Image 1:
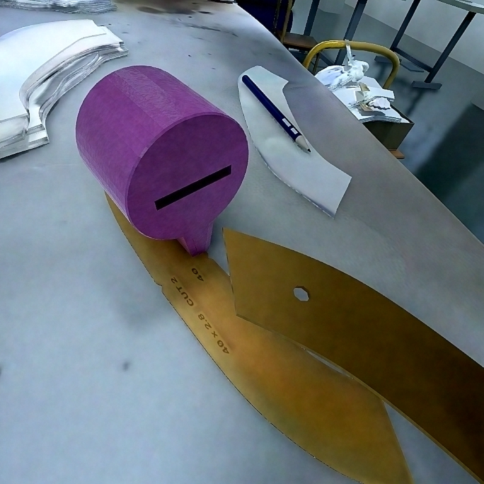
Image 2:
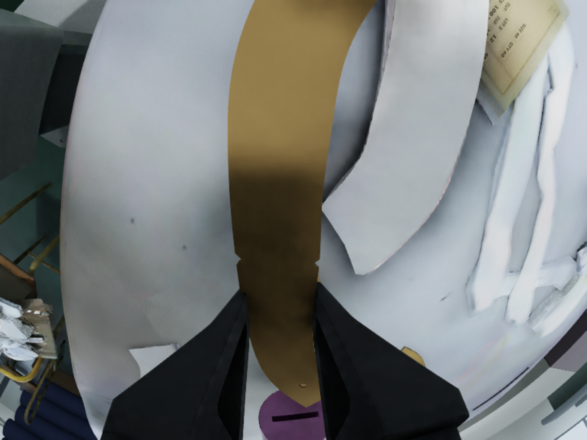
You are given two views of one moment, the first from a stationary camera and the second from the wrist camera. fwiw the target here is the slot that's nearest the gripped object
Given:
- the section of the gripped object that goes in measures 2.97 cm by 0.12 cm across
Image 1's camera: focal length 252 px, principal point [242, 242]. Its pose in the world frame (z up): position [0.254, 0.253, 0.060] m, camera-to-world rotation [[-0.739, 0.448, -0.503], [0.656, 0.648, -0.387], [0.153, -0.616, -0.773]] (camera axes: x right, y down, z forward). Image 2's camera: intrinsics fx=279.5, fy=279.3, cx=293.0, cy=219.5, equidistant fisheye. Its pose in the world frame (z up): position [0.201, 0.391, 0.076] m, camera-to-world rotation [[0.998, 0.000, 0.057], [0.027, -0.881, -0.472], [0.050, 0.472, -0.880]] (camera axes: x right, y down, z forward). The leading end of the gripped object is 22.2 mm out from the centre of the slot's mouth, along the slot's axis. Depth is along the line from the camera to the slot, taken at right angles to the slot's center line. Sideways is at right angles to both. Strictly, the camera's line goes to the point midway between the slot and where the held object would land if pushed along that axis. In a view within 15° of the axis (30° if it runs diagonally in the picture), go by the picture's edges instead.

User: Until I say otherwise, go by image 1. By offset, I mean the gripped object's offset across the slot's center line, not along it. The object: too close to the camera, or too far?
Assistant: Too close
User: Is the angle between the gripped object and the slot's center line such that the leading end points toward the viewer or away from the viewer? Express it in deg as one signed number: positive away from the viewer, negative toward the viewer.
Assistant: -1.2
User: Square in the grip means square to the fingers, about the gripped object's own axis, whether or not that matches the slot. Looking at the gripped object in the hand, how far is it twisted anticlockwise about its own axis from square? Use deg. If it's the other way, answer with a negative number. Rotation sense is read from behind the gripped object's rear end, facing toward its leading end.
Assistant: -6.4
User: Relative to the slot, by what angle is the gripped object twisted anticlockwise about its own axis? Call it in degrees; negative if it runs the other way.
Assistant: -11.7
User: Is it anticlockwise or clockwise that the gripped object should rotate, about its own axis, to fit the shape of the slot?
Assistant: anticlockwise
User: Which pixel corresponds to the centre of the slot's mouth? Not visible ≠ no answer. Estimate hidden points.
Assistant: [196, 186]
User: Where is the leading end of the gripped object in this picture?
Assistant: [222, 228]
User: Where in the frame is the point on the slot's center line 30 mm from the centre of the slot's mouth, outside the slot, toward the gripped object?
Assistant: [251, 239]
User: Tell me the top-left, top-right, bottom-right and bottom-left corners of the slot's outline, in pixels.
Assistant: [154, 201], [231, 164], [230, 173], [157, 210]
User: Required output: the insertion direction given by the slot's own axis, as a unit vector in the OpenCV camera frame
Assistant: [-0.66, -0.65, 0.39]
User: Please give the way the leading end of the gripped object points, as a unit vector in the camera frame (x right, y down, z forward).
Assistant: [-0.66, -0.65, 0.37]
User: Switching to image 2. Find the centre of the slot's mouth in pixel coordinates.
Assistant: [295, 416]
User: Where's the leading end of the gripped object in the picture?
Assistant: [306, 406]
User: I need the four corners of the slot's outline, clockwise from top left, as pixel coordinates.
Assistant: [271, 416], [318, 411], [319, 416], [272, 421]
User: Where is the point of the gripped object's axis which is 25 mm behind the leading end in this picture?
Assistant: [308, 389]
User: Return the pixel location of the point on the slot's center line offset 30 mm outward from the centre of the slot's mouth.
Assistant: [297, 400]
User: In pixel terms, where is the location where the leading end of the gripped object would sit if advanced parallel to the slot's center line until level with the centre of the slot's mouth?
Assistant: [304, 418]
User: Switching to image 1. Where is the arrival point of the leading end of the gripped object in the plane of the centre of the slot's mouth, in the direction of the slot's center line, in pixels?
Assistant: [182, 188]
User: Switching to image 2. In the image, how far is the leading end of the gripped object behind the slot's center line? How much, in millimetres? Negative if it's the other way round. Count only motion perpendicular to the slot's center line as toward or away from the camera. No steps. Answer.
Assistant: -0.6
